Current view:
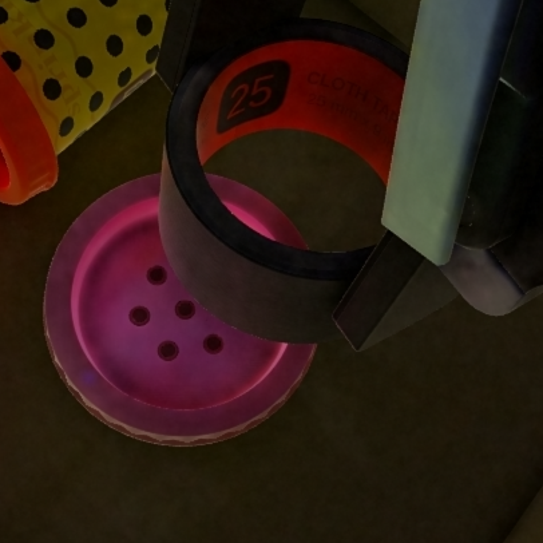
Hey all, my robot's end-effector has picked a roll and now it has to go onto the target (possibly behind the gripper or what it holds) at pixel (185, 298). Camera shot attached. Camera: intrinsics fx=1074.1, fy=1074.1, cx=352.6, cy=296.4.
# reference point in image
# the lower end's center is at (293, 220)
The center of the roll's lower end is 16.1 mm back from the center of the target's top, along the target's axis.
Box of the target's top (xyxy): [46, 170, 320, 435]
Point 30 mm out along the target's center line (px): (188, 250)
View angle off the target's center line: 14 degrees
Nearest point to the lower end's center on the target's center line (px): (187, 274)
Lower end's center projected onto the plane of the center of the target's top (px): (284, 247)
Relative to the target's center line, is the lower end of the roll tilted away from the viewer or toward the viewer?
Toward
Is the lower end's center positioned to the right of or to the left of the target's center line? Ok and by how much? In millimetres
16 mm right
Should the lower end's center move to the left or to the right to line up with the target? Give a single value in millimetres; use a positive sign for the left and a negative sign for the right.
+16
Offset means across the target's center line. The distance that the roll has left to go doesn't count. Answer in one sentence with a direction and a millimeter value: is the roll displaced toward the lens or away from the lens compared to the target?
It is displaced 13 mm away from the lens.
